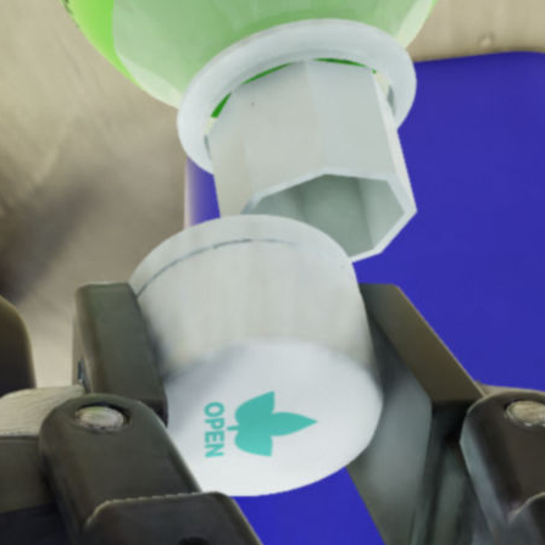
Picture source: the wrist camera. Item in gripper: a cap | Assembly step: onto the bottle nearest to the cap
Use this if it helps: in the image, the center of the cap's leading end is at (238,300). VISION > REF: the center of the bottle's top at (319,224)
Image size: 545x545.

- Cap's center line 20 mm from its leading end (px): (257,421)
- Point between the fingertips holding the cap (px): (230,351)
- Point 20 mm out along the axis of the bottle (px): (347,358)
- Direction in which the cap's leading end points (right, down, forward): [0.00, -0.78, 0.63]
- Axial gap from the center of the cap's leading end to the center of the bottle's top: 9 mm
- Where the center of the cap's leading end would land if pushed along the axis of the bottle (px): (228,240)
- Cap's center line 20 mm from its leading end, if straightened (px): (261,440)

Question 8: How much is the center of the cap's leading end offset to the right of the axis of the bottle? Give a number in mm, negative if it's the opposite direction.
-12

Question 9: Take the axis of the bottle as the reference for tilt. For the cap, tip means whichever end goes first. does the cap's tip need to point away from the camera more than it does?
no
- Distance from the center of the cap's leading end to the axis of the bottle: 12 mm
